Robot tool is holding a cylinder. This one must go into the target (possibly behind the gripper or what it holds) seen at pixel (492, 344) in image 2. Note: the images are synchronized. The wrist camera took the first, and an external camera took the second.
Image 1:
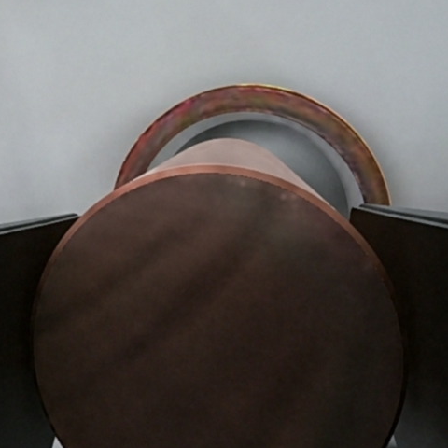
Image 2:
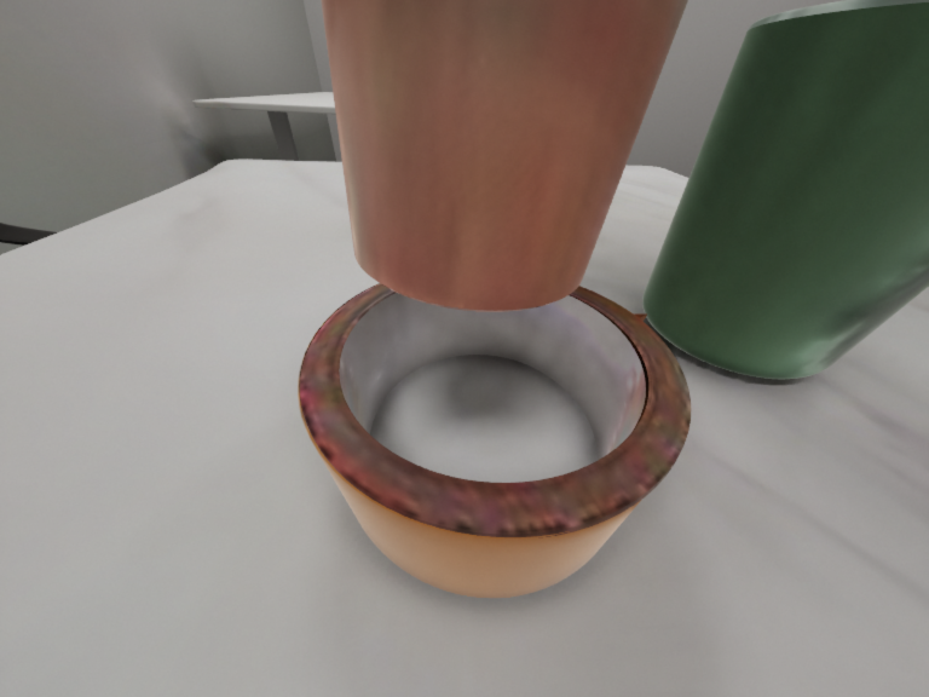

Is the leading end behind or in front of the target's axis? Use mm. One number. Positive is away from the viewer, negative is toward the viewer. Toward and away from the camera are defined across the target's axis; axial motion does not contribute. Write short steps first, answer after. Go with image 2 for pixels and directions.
Leading end at [470, 253], target at [492, 344]
Gap along the axis ≈ 27.6 mm
Pushed straight in, it lands at [465, 357]
Its miss has a component of 15.3 px toward the viewer
Scale that way ≈ 2.51 px/mm
Offset = 15.3 / 2.51 = 6.1 mm
Answer: -6.1

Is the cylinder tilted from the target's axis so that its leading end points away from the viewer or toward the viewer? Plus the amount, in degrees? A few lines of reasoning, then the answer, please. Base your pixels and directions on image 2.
Leading end at [470, 253]
20 mm back along its center line: [484, 128]
If it were straight, that would be at [476, 128]
The difference has a component of 0.3 px away from the viewer
At about 0.78 px/mm, that's 0.3 / 0.78 = 0.4 mm
Its rear end leans asin(0.4 / 20) = 1° that way, so its leading end points toward the viewer
Answer: 1 degree toward

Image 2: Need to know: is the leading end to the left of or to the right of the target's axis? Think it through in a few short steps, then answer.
Leading end at [470, 253], target at [492, 344]
Gap along the axis ≈ 27.6 mm
Pushed straight in, it lands at [465, 357]
Its miss has a component of 25.3 px to the left
Scale that way ≈ 3.83 px/mm
Offset = 25.3 / 3.83 = 6.6 mm
Answer: Left

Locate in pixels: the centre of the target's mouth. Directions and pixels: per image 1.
[246, 227]

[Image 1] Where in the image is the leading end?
[226, 213]

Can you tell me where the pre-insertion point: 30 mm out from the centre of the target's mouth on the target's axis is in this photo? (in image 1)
[245, 239]

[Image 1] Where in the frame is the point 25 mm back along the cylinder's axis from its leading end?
[223, 229]

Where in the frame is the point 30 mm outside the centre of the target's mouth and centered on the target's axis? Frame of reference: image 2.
[505, 231]

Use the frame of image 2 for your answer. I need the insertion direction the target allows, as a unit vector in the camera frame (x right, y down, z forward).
[-0.03, 0.76, 0.65]

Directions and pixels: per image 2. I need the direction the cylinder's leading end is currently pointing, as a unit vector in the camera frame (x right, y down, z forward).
[-0.10, 0.76, 0.64]

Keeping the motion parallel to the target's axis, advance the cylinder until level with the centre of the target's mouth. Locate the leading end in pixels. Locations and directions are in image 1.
[229, 205]

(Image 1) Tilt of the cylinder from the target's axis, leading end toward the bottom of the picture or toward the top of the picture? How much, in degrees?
4 degrees up

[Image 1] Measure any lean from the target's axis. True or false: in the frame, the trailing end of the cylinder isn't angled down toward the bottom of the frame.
False
